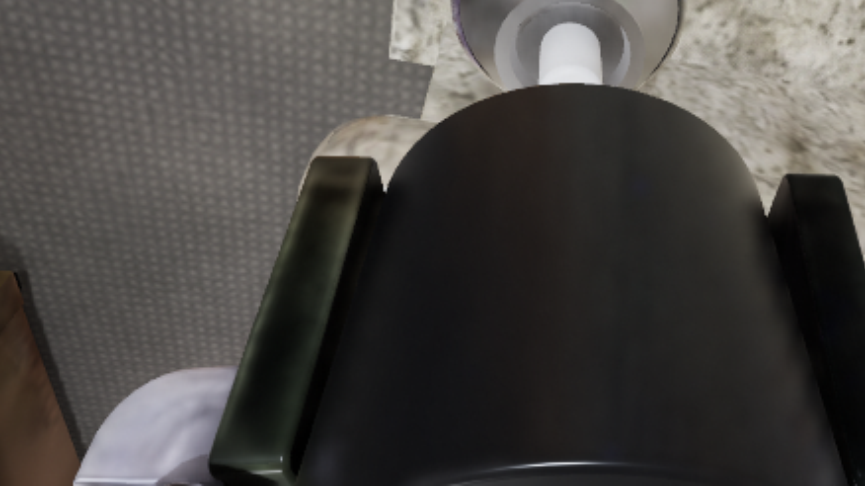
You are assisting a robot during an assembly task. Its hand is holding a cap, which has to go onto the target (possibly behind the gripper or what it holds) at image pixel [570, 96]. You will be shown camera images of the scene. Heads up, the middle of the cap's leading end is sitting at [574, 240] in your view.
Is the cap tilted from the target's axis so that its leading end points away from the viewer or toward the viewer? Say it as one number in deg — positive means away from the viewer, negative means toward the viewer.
0.7
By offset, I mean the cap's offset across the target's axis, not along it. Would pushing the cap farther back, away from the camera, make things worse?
No
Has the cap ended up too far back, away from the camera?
No
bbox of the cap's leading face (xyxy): [381, 81, 761, 357]
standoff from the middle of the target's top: 41 mm
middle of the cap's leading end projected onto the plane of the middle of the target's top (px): [571, 78]
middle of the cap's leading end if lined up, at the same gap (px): [572, 260]
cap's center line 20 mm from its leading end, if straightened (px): [575, 366]
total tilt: 0.8°
